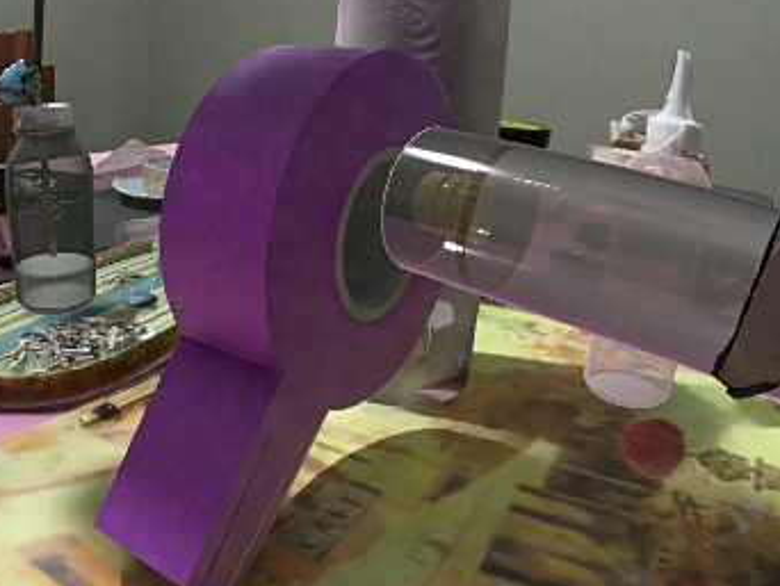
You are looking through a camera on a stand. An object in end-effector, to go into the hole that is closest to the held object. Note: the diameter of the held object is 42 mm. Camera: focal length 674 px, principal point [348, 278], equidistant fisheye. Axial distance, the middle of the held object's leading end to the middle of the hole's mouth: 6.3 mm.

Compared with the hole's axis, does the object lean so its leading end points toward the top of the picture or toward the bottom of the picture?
up
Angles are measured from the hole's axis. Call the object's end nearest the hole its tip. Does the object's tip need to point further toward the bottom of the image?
Yes
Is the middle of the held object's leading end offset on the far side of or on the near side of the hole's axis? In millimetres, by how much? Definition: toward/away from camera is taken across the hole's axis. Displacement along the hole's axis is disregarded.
9 mm to the far side
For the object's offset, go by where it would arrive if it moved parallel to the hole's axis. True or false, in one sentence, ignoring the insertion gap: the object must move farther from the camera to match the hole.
False, it must not move farther from the camera.
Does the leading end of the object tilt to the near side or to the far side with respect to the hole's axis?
far side
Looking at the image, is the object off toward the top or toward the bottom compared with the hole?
It's off toward the top of the image.
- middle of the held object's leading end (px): [426, 199]
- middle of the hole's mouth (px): [385, 235]
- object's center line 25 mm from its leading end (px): [502, 219]
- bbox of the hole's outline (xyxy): [342, 159, 420, 309]
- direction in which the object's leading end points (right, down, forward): [-0.75, -0.28, 0.59]
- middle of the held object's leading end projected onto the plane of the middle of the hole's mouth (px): [407, 195]
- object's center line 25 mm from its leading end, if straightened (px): [507, 214]
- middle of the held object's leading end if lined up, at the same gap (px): [404, 239]
